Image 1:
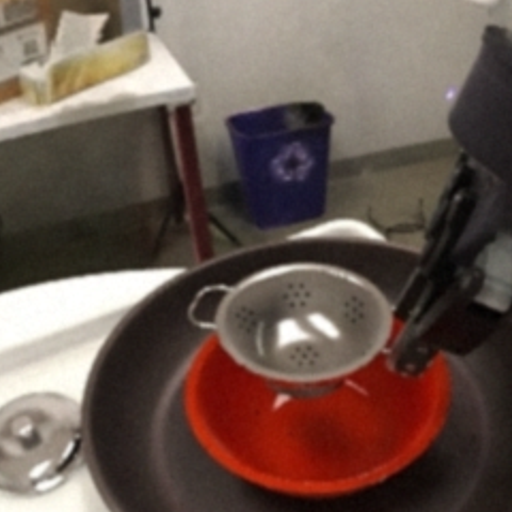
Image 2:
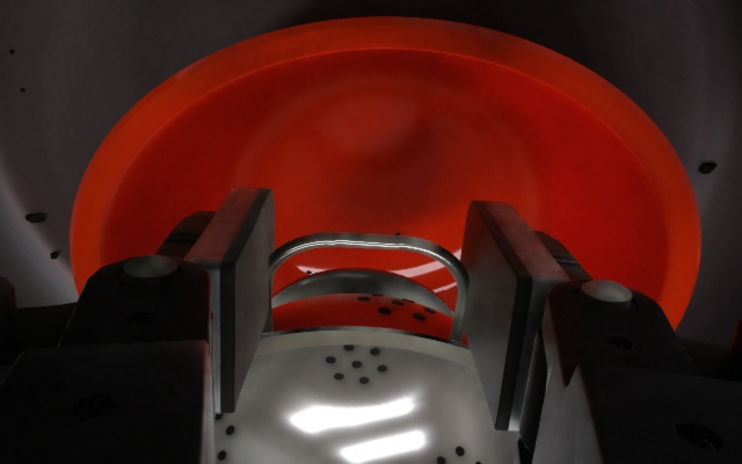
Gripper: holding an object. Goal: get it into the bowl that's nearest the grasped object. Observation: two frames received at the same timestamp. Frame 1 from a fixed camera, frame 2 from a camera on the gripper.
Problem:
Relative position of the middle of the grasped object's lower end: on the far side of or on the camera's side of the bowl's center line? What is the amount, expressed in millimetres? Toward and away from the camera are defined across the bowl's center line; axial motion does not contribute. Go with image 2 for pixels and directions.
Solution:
9 mm to the far side

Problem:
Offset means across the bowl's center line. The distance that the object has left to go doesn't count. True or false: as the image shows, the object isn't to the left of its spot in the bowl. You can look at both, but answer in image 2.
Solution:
False

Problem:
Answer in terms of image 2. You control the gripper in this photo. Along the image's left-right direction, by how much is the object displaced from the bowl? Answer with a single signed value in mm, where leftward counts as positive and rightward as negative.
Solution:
+7 mm

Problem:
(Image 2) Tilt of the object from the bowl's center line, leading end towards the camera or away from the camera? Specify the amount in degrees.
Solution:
2 degrees away

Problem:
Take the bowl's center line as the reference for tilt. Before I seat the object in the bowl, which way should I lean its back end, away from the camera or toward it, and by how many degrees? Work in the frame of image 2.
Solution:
Away from the camera, by 2 degrees.
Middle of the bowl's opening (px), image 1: x=317, y=377
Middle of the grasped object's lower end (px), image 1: x=304, y=363
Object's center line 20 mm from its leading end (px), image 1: x=304, y=340
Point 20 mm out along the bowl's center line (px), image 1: x=315, y=354
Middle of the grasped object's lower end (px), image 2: x=357, y=344
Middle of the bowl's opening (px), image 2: x=383, y=312
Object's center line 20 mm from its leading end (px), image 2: x=355, y=406
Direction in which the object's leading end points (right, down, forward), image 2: [0.01, -0.63, 0.78]
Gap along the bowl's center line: 4 mm
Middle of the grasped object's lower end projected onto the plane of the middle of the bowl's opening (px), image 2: x=357, y=333
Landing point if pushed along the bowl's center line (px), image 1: x=305, y=368

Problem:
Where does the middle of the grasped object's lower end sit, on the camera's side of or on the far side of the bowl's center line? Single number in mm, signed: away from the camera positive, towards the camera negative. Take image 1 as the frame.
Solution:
9
